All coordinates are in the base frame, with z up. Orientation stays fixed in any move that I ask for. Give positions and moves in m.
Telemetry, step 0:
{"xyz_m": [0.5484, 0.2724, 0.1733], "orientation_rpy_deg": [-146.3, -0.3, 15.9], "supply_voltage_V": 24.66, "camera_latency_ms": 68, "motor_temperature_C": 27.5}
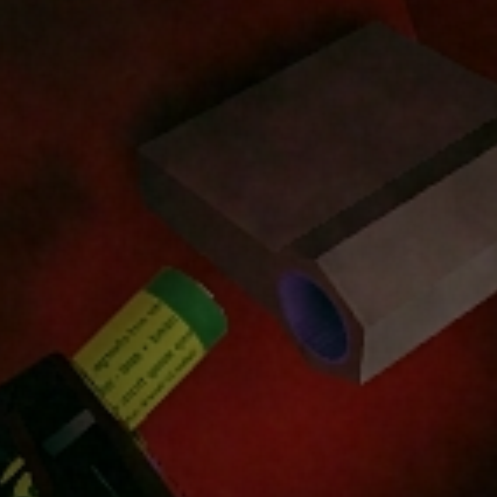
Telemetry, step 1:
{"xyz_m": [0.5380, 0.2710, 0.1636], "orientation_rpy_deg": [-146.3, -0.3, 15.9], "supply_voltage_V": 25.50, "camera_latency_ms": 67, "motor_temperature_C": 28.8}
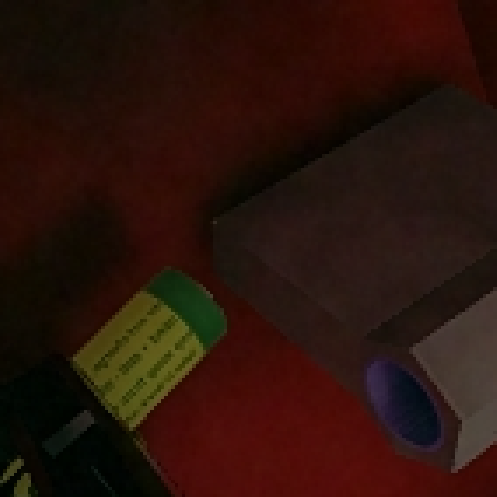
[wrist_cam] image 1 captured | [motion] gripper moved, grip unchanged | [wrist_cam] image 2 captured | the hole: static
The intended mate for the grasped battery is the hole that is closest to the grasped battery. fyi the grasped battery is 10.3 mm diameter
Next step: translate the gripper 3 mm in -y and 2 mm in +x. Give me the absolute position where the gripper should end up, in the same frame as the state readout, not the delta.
[0.5400, 0.2680, 0.1636]
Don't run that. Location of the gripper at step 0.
[0.5484, 0.2724, 0.1733]
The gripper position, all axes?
[0.5380, 0.2710, 0.1636]
